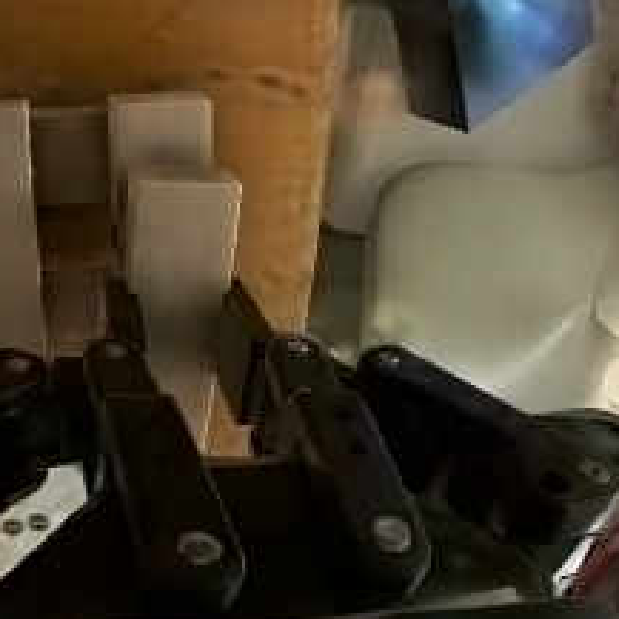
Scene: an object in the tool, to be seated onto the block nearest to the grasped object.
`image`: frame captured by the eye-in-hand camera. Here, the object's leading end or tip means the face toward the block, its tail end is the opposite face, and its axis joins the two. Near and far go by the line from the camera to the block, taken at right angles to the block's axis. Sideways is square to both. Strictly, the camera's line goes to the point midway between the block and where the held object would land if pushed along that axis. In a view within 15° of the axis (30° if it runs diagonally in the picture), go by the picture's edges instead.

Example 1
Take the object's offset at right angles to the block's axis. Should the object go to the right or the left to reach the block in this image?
The right

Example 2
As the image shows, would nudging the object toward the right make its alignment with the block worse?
No

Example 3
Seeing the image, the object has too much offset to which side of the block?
The left

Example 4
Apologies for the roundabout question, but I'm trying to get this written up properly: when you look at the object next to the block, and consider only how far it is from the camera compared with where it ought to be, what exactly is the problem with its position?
It's too far from the camera

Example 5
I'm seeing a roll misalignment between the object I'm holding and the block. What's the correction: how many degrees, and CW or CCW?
5° CCW

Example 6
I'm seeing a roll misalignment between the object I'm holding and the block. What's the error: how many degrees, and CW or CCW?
5° CW

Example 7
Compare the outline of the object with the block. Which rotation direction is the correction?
Counterclockwise
